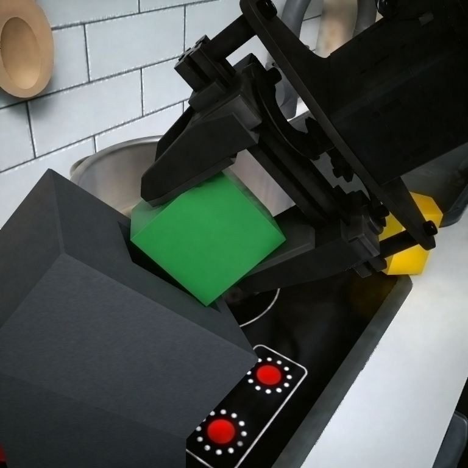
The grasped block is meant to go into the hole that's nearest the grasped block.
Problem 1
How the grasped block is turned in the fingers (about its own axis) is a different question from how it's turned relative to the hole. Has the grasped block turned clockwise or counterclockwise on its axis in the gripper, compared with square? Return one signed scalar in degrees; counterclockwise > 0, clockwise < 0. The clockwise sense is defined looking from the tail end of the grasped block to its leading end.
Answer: -2
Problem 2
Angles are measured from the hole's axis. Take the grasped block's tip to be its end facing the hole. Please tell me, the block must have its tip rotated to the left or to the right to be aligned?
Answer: To the right.
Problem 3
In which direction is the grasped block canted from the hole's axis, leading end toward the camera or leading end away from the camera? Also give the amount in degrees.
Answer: 2 degrees away
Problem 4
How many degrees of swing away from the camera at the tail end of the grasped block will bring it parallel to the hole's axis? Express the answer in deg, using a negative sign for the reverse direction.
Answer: 2
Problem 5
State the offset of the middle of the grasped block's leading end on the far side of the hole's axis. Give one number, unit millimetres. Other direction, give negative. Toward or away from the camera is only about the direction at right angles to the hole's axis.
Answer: -4.5
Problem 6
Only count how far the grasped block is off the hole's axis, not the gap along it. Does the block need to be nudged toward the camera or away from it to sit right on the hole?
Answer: Away from it
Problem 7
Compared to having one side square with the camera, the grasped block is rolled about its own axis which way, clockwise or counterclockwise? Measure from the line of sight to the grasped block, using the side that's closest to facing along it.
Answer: Counterclockwise
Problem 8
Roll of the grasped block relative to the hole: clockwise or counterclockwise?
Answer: Clockwise
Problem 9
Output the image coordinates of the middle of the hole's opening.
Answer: (169, 266)
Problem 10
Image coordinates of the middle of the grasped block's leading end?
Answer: (168, 257)
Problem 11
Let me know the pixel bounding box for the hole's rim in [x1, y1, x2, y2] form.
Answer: [117, 220, 221, 313]
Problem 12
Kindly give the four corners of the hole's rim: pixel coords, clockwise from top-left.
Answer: (117, 220), (197, 270), (221, 313), (132, 262)
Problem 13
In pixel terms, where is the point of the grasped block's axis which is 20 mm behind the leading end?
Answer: (208, 221)
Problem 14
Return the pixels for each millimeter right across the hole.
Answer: 2.7
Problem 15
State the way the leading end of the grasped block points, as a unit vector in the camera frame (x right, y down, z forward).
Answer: [-0.75, 0.64, 0.17]
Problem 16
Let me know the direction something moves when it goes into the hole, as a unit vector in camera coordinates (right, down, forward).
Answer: [-0.65, 0.75, 0.14]
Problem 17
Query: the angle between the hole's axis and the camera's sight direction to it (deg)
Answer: 75
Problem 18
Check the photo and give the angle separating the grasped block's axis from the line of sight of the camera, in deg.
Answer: 73
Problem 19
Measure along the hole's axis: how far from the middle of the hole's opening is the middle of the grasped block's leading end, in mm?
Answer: 3.7 mm
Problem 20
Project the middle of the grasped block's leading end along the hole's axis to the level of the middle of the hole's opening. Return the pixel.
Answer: (161, 264)
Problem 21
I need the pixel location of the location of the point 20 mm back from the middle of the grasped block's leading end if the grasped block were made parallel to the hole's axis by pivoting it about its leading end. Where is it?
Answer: (203, 215)
